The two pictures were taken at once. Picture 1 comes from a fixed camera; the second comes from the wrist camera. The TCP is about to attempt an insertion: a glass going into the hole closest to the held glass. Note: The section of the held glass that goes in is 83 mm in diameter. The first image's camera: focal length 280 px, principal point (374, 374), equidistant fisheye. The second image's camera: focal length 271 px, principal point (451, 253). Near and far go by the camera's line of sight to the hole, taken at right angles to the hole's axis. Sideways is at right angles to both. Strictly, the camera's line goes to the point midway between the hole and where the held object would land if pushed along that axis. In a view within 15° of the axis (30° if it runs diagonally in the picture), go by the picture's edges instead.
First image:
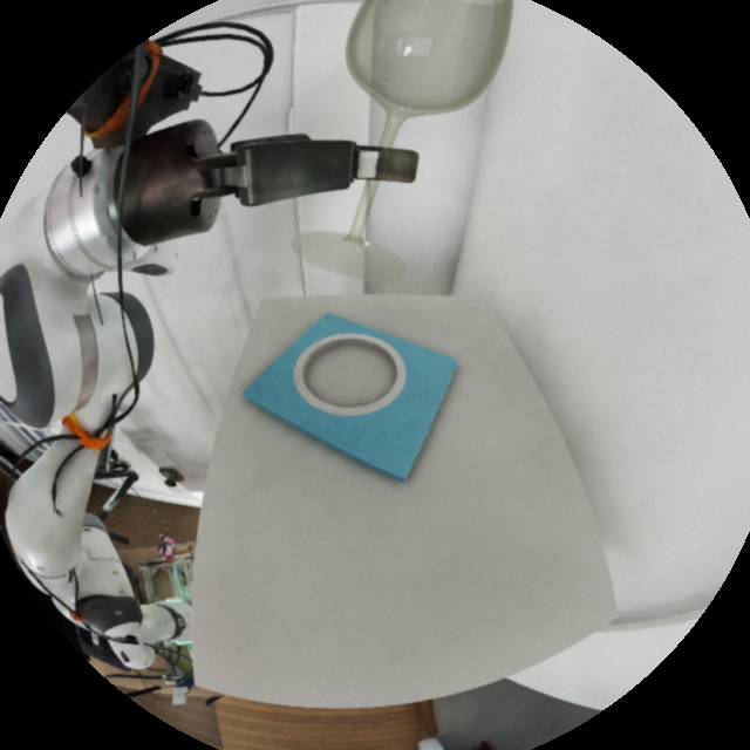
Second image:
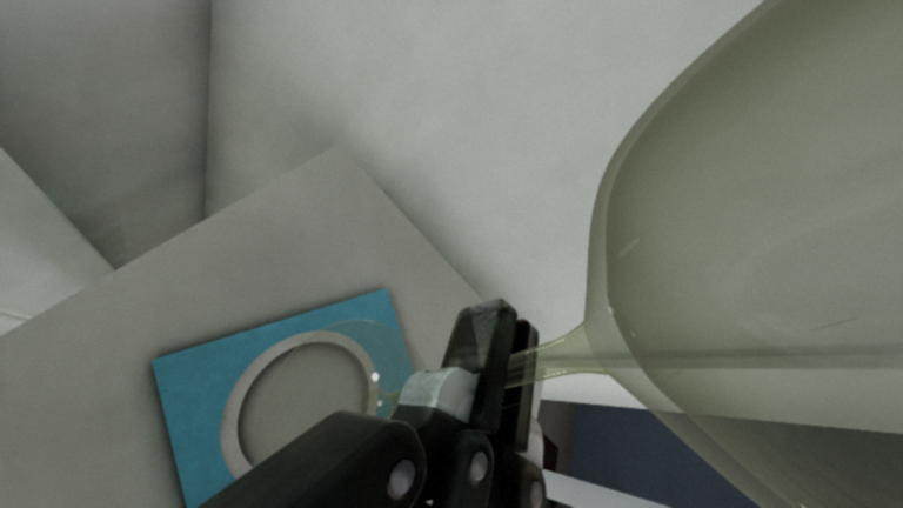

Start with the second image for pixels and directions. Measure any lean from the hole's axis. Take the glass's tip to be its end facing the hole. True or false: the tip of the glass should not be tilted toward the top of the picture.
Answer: False
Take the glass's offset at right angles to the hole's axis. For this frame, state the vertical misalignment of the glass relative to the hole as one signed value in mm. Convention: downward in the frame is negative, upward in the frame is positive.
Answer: +3.4 mm
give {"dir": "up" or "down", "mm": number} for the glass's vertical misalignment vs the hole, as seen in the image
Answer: {"dir": "up", "mm": 3.4}
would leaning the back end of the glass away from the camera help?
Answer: no
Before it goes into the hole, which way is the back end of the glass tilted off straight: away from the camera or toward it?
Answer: The back end is tilted 2.0° away from the camera.
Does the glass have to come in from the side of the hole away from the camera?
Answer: No
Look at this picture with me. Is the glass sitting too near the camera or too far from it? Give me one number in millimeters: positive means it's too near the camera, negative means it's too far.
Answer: +11.1 mm
